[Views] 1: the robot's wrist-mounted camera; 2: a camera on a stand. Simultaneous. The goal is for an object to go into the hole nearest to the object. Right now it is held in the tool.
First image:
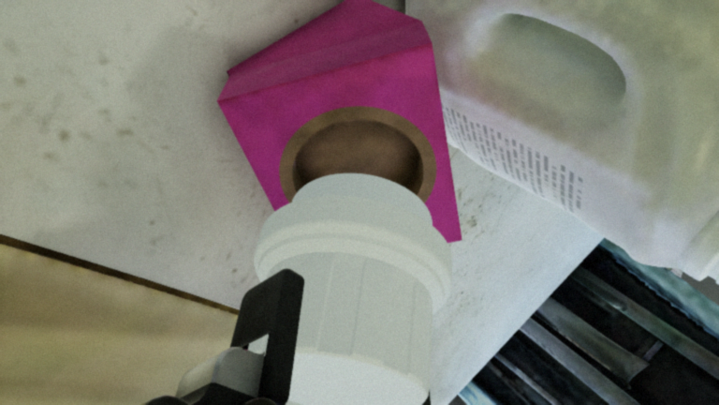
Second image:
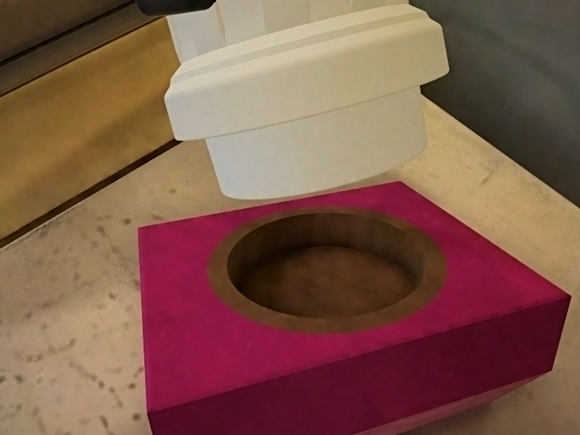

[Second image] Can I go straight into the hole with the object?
Not yet. Tilt the object's tail end 11° right and 8° toward the camera, pivoting on its leading end. Then guide it straight in.

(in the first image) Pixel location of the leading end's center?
(360, 222)

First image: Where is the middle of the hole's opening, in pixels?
(358, 177)

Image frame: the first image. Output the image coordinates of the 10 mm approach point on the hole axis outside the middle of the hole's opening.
(358, 191)

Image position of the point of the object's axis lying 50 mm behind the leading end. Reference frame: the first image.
(340, 341)

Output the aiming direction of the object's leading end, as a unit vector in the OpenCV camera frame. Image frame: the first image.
[0.13, -0.76, 0.63]

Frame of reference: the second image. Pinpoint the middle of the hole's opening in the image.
(324, 255)

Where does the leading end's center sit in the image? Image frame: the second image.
(321, 164)

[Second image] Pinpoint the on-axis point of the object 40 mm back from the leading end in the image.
(287, 13)

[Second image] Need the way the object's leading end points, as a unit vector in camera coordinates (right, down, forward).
[0.24, 0.93, 0.29]

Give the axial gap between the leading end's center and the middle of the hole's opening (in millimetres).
30.0 mm

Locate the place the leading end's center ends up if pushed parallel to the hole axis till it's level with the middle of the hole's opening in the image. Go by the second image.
(323, 256)

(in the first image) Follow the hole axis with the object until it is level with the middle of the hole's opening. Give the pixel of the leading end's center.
(358, 178)

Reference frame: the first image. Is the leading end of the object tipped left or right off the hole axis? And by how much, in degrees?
Right, 10°

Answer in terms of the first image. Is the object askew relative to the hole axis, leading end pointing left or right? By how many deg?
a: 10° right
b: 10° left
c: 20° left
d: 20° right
a
